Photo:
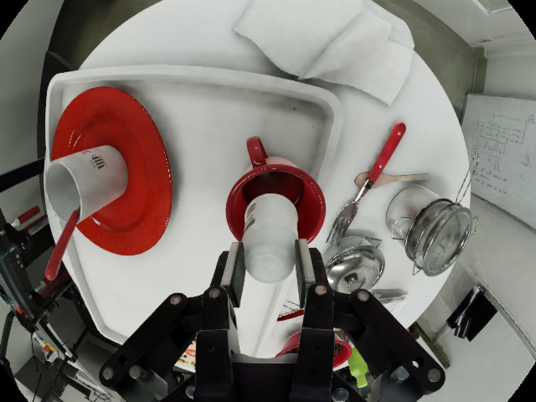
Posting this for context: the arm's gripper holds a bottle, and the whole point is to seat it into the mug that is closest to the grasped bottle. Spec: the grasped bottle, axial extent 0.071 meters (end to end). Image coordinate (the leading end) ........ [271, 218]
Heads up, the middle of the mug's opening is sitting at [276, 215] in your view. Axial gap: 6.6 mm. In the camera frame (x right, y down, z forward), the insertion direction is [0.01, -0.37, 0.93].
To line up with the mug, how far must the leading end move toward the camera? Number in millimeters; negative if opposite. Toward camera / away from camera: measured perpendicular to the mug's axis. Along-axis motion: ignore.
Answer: -0.6

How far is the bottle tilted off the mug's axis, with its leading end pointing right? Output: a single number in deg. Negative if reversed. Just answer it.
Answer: 1

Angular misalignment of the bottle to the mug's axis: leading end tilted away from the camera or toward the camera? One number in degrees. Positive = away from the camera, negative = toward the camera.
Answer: 2

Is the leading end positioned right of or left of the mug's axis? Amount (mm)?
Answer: 4.8 mm left

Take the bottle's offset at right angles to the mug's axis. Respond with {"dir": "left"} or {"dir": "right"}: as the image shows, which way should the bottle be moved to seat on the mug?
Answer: {"dir": "right"}

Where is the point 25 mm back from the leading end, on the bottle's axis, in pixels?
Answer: [270, 232]

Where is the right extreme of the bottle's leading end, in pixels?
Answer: [297, 217]

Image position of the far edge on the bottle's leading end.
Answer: [272, 241]

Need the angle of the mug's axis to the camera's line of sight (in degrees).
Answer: 25

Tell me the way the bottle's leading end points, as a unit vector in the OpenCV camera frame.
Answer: [0.03, -0.34, 0.94]

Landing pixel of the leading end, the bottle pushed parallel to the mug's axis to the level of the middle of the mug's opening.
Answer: [271, 215]

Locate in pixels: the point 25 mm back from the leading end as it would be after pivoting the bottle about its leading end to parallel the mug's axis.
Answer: [271, 232]

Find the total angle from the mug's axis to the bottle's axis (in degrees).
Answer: 2
